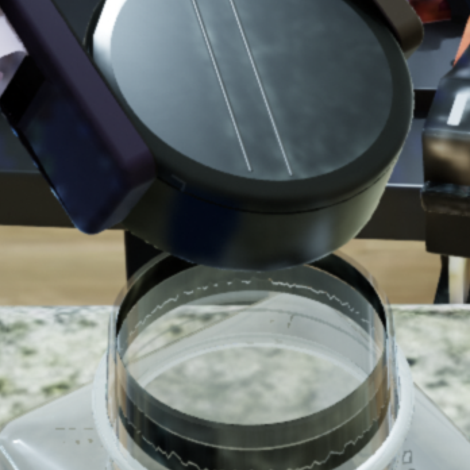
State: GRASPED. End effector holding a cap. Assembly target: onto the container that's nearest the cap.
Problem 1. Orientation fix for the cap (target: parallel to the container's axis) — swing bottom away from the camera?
No
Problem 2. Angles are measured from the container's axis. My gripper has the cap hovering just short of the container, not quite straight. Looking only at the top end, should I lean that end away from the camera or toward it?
Away from the camera.
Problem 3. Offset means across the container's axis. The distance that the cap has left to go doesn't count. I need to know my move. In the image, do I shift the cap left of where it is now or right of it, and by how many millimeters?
Right of it, 3.2 mm
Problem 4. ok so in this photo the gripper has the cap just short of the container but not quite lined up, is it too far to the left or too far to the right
too far to the left
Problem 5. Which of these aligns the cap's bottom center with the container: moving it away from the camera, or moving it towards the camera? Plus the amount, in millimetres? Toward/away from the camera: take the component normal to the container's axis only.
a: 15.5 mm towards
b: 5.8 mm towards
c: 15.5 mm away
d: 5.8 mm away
a
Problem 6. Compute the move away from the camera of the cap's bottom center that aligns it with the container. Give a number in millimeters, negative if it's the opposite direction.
-15.5
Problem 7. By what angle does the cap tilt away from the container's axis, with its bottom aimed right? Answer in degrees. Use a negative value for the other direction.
-14
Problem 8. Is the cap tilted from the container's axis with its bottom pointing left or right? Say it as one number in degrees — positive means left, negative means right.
14
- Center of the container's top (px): (250, 325)
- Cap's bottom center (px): (225, 140)
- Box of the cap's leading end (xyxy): [64, 17, 383, 274]
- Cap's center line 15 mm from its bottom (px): (246, 83)
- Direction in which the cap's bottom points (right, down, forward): [-0.20, 0.63, 0.75]
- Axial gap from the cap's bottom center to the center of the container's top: 28.0 mm
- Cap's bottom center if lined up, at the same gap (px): (247, 201)
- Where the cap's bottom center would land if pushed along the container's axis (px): (229, 264)
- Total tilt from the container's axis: 17°
